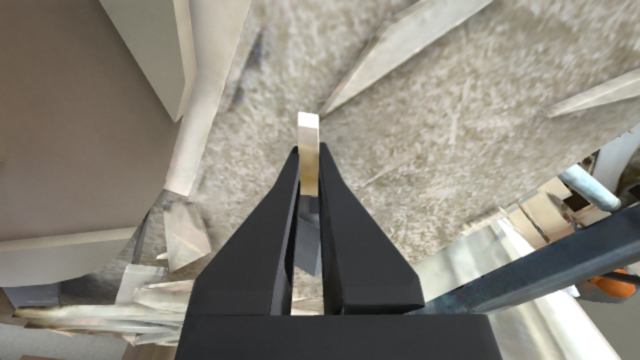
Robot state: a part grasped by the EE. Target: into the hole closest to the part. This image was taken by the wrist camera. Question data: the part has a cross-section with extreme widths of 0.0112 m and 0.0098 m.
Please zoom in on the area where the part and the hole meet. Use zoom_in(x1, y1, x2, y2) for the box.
zoom_in(260, 110, 370, 220)
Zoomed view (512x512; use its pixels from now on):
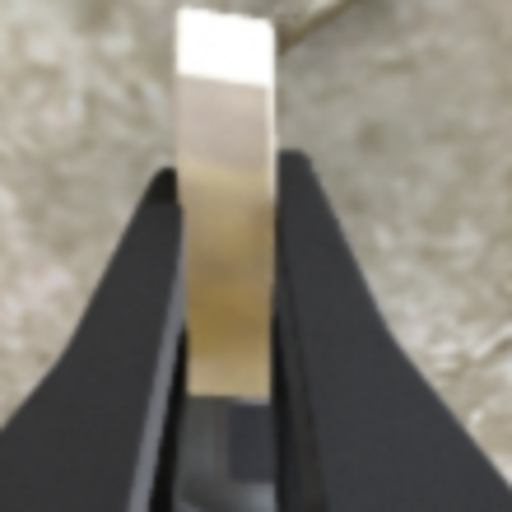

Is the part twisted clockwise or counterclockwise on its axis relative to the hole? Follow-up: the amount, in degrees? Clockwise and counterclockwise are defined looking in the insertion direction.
0°

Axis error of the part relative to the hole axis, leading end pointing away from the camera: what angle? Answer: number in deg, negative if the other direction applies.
7

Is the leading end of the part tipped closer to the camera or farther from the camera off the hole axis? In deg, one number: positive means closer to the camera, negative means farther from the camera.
-7

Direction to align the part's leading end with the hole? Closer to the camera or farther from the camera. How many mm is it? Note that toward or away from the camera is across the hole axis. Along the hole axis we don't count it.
closer, 3.8 mm

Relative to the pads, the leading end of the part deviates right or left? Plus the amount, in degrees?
right, 1°

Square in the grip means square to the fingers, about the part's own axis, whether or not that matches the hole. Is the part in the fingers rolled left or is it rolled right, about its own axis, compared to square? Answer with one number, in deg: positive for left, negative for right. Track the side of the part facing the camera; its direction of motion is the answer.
1
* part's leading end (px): (232, 367)
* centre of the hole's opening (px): (284, 443)
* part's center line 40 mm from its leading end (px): (226, 100)
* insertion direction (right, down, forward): [-0.09, 0.74, 0.67]
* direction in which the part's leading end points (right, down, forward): [-0.02, 0.65, 0.76]
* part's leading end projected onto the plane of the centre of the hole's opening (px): (228, 415)
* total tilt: 8°
